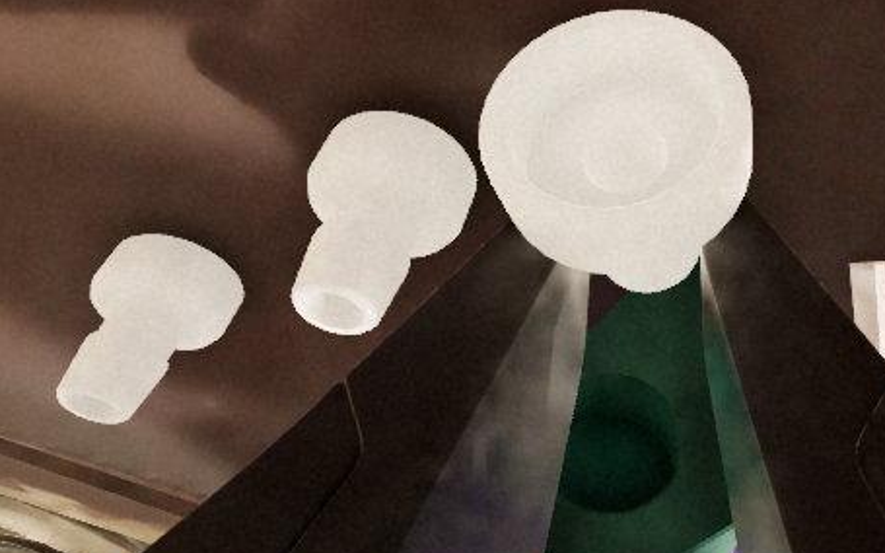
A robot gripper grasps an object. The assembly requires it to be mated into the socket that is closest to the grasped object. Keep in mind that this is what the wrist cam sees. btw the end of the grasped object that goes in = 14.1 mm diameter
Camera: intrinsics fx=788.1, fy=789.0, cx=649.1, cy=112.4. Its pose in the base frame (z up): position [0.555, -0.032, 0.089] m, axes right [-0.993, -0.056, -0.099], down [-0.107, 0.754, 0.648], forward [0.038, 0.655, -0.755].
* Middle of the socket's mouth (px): [611, 438]
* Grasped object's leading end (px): [649, 245]
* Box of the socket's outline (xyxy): [539, 373, 682, 512]
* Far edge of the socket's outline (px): [616, 373]
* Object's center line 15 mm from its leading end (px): [632, 182]
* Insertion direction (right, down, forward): [-0.06, 0.75, 0.65]
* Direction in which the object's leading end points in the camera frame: [0.12, 0.57, 0.81]
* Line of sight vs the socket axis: 27 degrees
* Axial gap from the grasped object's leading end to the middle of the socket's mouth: 3.1 cm
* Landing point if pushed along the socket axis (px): [637, 385]
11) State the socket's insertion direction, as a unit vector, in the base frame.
[0.00, 1.00, 0.00]
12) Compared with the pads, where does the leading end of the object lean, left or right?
Right
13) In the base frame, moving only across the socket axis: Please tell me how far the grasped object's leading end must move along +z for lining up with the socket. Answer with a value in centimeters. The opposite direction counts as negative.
0.8
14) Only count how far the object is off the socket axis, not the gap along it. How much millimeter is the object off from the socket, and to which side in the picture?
3 mm to the right
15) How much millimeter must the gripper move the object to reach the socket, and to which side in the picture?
3 mm to the left
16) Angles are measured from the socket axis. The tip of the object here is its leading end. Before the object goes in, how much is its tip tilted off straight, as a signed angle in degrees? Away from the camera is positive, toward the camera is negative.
+15°
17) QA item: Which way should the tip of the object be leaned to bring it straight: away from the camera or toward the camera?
The tip should be leaned 15° toward the camera.
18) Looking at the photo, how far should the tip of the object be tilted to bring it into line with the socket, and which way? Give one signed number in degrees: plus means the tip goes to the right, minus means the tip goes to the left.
-9°
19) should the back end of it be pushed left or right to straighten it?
right
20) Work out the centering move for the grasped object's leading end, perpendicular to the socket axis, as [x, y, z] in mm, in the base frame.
[2.7, 0.0, 8.3]
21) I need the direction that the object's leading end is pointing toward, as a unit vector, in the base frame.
[-0.15, 0.95, -0.26]
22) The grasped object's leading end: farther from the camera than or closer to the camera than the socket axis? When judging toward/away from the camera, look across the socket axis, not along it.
Farther
